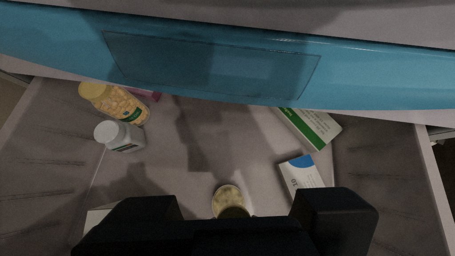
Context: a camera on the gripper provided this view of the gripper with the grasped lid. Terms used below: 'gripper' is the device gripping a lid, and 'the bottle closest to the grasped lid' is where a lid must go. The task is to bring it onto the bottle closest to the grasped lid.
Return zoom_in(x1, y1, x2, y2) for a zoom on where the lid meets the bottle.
zoom_in(170, 156, 270, 256)
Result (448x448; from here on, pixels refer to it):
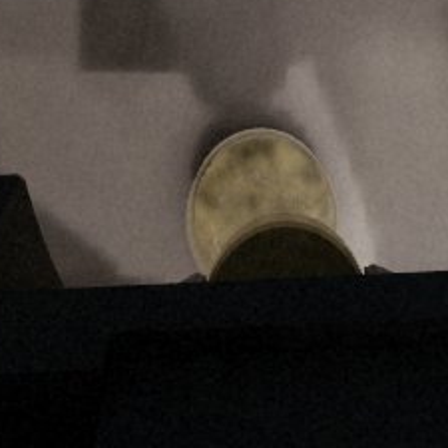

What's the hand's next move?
Shift the lid 4.1 mm to the left and 6.5 mm toward the top of the picture. Then push it straight on.

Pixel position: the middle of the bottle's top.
(264, 237)

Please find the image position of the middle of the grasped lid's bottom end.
(286, 302)

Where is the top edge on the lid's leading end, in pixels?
(285, 211)

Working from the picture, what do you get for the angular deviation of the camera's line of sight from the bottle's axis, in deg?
13 deg

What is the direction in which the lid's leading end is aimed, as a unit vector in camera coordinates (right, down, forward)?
[0.01, 0.30, 0.95]

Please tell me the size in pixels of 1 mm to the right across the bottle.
3.6

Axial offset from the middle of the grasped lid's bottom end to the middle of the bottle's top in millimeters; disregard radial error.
Can't tell exactly when looking along the axis: roughly 23 to 44 mm. A side view would settle it.

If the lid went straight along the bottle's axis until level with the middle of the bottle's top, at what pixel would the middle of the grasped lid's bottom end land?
(280, 263)

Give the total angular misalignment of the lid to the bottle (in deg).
1 deg
